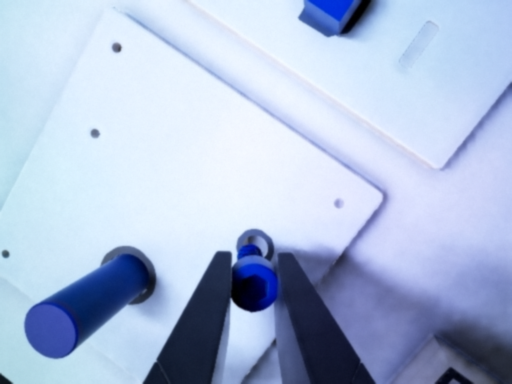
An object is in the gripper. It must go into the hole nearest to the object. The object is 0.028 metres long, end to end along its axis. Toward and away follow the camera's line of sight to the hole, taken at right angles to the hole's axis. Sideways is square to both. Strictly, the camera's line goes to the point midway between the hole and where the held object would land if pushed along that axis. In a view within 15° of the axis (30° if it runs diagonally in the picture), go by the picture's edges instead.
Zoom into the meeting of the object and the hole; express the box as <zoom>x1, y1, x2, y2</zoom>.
<zoom>200, 210, 300, 310</zoom>
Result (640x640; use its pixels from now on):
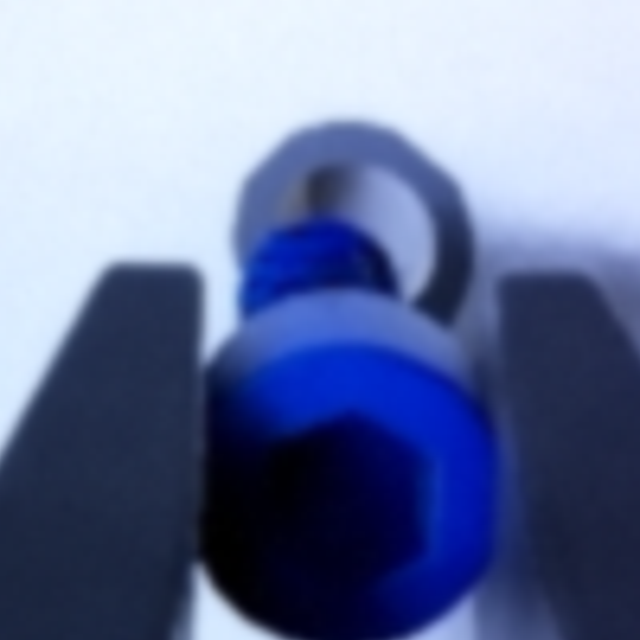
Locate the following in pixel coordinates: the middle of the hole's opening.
(352, 243)
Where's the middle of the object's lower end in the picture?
(318, 294)
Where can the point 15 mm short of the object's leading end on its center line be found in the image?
(331, 391)
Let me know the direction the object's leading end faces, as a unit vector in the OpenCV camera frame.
[-0.05, -0.12, 0.99]
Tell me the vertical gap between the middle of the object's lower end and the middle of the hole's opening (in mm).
8
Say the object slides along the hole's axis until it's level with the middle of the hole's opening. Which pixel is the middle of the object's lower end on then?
(347, 248)
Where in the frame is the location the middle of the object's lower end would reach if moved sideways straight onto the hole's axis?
(324, 289)
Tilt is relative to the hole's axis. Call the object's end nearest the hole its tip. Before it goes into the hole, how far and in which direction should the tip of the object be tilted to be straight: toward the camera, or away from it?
8.0° toward the camera
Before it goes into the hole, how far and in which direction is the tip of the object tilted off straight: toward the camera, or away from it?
8.0° away from the camera
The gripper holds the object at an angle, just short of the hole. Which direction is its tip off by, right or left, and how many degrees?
Left, 10.5 degrees
